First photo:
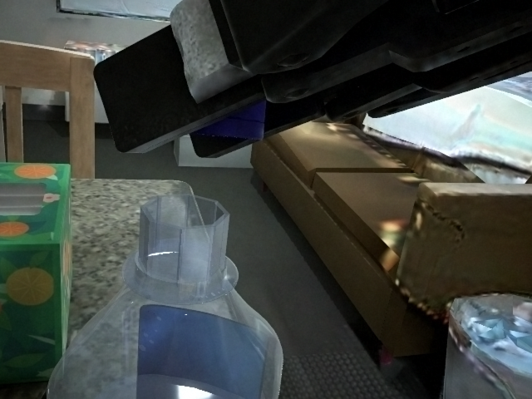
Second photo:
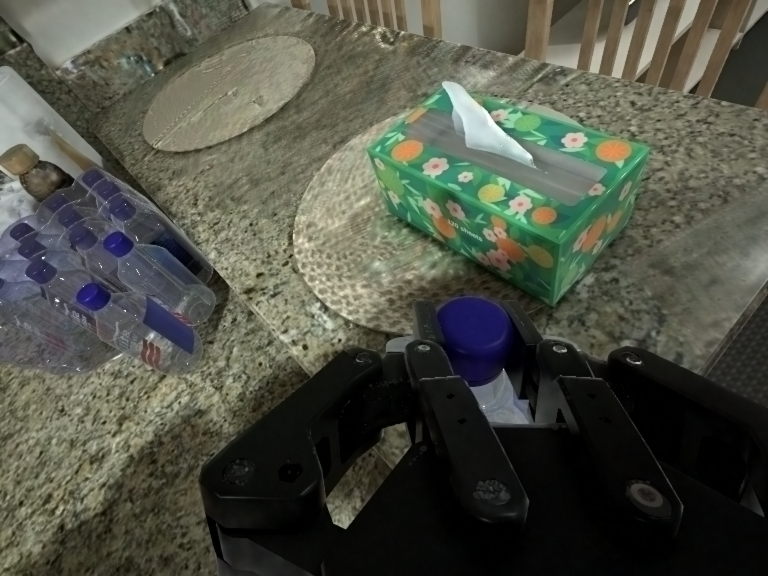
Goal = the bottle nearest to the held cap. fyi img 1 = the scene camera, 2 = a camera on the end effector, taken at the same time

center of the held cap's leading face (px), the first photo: (204, 134)
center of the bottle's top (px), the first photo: (185, 210)
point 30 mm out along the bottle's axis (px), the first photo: (193, 101)
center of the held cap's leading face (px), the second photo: (466, 354)
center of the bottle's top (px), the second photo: (474, 365)
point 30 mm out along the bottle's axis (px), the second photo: (467, 334)
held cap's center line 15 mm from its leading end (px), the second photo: (472, 331)
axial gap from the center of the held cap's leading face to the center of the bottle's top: 22.7 mm
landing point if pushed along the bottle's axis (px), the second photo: (472, 376)
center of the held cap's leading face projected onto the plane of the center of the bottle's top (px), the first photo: (197, 217)

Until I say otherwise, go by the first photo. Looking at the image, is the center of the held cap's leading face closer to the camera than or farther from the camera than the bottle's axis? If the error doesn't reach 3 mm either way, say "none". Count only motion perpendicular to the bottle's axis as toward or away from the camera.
closer

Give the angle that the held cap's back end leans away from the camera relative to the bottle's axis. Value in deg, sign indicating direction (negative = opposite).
17

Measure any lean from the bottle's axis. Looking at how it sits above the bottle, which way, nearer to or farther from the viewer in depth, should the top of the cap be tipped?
Toward the viewer

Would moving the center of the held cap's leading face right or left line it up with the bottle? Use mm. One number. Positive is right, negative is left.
-3.3

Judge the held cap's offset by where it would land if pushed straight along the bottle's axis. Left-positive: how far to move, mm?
3.3 mm
